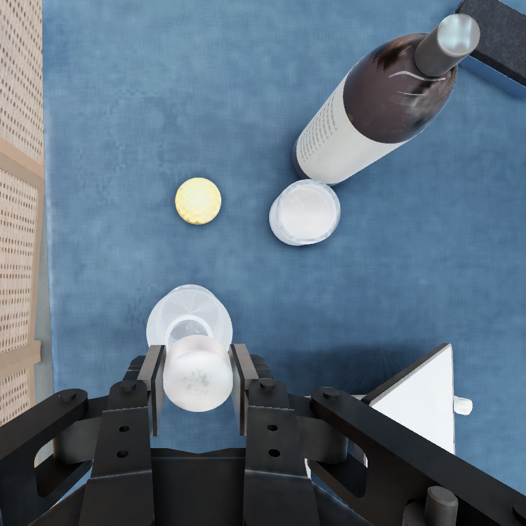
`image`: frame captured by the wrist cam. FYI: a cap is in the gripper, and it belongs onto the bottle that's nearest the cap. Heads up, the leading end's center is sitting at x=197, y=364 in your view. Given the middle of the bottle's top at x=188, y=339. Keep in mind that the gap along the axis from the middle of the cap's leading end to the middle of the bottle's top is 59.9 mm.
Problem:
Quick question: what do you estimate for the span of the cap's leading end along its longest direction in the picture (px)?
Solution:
65
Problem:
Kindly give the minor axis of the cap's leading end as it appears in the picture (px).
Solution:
58
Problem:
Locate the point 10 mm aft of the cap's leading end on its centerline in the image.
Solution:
x=197, y=376
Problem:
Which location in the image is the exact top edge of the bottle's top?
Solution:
x=188, y=314
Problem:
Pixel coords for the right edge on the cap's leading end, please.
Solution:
x=230, y=364
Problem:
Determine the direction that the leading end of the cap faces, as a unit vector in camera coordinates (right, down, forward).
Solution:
[0.01, -0.28, 0.96]
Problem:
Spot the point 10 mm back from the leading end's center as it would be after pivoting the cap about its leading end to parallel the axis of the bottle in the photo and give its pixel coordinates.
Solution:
x=197, y=370
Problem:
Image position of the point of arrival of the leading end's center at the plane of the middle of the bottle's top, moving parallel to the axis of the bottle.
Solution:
x=196, y=339
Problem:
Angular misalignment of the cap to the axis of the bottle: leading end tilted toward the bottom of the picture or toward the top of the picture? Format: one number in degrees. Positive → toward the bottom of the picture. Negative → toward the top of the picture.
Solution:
-15
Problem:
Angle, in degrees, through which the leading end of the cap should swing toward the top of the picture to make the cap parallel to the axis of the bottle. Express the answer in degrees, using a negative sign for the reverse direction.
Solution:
-15
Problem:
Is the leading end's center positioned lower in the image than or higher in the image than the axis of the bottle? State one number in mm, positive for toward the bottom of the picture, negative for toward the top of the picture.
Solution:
0
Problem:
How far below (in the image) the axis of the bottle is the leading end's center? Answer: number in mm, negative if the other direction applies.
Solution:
0
